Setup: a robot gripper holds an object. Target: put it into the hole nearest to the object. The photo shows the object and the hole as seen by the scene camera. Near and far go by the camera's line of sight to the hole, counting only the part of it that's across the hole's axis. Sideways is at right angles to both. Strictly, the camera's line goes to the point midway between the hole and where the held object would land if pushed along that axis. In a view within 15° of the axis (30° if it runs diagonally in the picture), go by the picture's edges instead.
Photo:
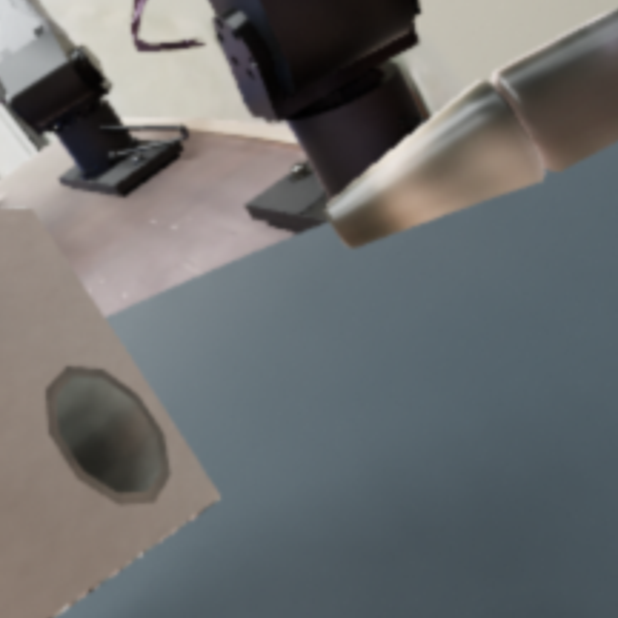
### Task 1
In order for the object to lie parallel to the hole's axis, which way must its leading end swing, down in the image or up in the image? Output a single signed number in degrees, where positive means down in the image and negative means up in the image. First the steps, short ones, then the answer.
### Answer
Leading end at (336, 229)
20 mm back along its center line: (541, 113)
If it were straight, that would be at (532, 93)
The difference has a component of 21.1 px down in the image
At about 12.84 px/mm, that's 21.1 / 12.84 = 1.6 mm
Its tail end leans asin(1.6 / 20) = 5° that way, so its leading end points up in the image
So: 5
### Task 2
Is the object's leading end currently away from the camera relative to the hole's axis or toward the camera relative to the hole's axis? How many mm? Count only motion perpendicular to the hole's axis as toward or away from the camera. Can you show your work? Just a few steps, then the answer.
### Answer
Leading end at (336, 229), hole at (110, 433)
Gap along the axis ≈ 30.0 mm
Pushed straight in, it lands at (104, 405)
Its miss has a component of 13.0 px away from the camera
Scale that way ≈ 5.93 px/mm
Offset = 13.0 / 5.93 = 2.2 mm
So: Away, 2.2 mm
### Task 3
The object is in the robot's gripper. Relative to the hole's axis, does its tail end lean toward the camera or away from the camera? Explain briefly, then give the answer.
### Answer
If it were straight, the object would be seen about 74° from end-on
It's seen about 84° from end-on
Its tail end leans 84 - 74 = 10° away from the camera, so its leading end points toward the camera
So: Away
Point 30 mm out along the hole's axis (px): (349, 258)
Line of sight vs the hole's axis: 53°
